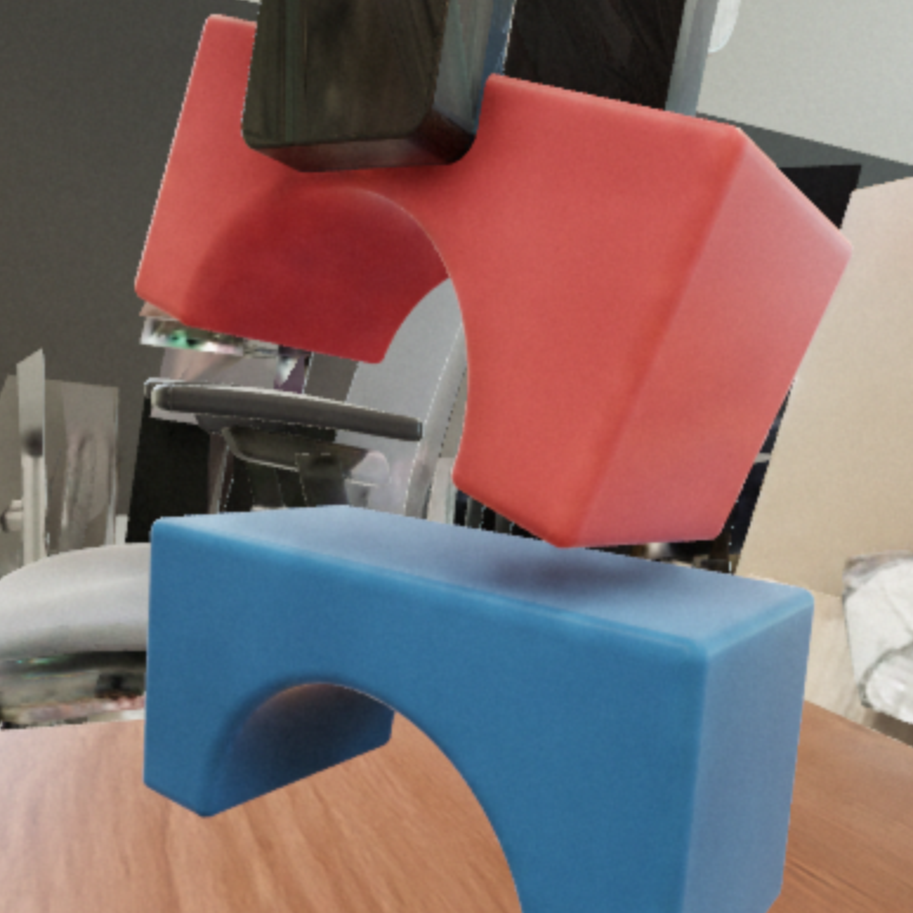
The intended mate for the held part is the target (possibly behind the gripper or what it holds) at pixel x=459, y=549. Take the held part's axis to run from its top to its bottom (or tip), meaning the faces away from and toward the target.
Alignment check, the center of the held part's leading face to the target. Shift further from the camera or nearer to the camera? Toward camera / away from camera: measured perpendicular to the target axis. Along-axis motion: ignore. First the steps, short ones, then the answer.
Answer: Bottom at (406, 412), target at (459, 549)
Gap along the axis ≈ 12.8 mm
Pushed straight on, it lands at (398, 536)
Its miss has a component of 9.2 px further from the camera
Scale that way ≈ 1.65 px/mm
Offset = 9.2 / 1.65 = 5.6 mm
Answer: Nearer
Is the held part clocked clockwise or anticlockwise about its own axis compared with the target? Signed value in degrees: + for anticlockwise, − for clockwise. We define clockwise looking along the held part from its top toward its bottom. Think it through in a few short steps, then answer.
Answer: Across its bottom, its midline runs from (239, 318) to (652, 549)
Matched to the target, that would run from (232, 317) to (658, 548)
So it's rolled about 2° clockwise
Answer: -2
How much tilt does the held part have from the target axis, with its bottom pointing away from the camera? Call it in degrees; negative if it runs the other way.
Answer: 9
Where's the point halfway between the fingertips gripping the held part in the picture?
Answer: (476, 226)
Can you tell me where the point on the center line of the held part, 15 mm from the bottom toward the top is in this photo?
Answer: (458, 269)
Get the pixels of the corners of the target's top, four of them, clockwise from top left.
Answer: (144, 517), (342, 502), (821, 587), (703, 647)
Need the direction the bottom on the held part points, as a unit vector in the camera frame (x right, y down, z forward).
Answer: [-0.35, 0.90, 0.24]
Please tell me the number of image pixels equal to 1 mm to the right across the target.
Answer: 10.3
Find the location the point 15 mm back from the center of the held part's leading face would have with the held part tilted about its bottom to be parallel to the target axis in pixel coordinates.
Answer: (416, 261)
